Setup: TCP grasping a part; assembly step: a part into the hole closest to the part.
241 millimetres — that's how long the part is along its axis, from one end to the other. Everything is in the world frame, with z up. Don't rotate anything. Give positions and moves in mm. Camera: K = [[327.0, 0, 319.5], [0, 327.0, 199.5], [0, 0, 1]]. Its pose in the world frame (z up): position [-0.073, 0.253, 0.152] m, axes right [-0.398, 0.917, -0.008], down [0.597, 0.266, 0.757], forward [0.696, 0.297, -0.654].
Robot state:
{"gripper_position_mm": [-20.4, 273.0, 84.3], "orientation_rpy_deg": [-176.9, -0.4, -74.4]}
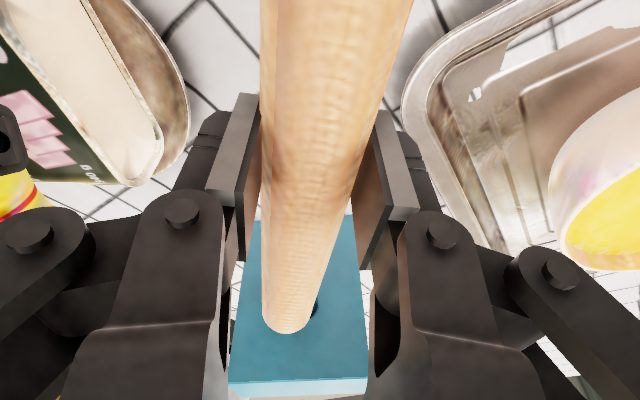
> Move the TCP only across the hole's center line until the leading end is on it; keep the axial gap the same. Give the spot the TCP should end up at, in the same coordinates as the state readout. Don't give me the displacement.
[-21.0, 274.1, 68.7]
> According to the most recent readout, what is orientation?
[-176.9, -0.4, -74.4]
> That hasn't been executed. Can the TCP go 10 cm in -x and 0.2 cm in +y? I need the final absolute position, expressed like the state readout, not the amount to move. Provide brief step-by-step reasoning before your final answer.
Now at [-20.4, 273.0, 84.3]
Move by [-100.0, 2.0, 0.0]
x: -20.4 - 100.0 = -120.4
y: 273.0 + 2.0 = 275.0
z: 84.3 + 0.0 = 84.3
Final answer: [-120.4, 275.0, 84.3]
